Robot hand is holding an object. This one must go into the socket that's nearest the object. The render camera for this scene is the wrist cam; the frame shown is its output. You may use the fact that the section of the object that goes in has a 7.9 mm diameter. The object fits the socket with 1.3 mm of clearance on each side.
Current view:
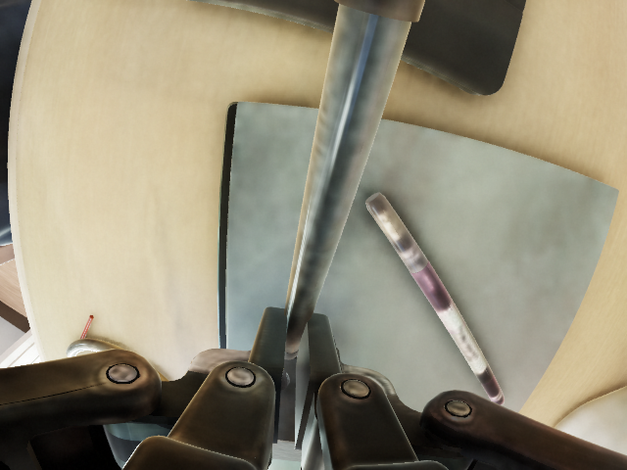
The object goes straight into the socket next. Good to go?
No. Tilt the object's tail end 4 deg left and 18 deg to the far side, pivoting on its leading end. Move the object 5.5 mm left and 2.6 mm to the near side. Then guide it straight in.
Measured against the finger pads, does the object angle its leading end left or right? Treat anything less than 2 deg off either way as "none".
none
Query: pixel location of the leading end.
(288, 350)
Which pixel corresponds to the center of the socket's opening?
(277, 379)
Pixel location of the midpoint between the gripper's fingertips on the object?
(292, 336)
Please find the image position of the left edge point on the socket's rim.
(264, 380)
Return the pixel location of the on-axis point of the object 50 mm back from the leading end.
(302, 295)
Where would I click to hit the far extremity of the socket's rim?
(276, 369)
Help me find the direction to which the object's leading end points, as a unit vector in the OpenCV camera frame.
[-0.14, 0.60, 0.79]
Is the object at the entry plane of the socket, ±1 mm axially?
no
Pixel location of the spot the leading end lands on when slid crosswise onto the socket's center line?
(274, 357)
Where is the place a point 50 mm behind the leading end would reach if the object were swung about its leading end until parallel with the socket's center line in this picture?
(283, 249)
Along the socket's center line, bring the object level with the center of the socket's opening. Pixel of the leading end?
(289, 373)
